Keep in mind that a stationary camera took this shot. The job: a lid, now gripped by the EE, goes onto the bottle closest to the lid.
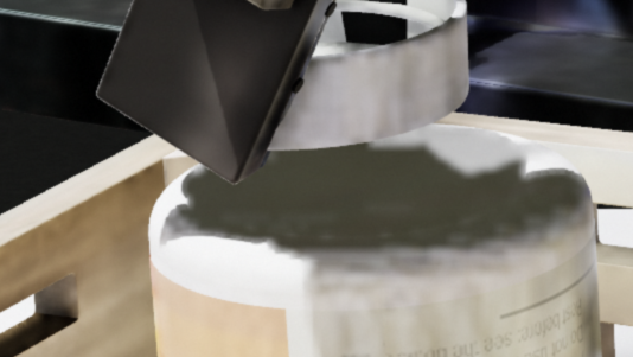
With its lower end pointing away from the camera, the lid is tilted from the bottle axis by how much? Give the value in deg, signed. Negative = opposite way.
0
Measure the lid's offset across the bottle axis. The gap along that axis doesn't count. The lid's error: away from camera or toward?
Away from the camera.
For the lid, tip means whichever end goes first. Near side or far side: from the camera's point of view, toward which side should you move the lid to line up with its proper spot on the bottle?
Near side
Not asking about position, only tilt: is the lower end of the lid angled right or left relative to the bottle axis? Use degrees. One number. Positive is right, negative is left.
0
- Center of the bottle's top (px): [368, 181]
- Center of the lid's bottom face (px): [310, 102]
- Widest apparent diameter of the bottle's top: 417 px
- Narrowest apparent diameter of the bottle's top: 129 px
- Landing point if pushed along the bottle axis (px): [315, 181]
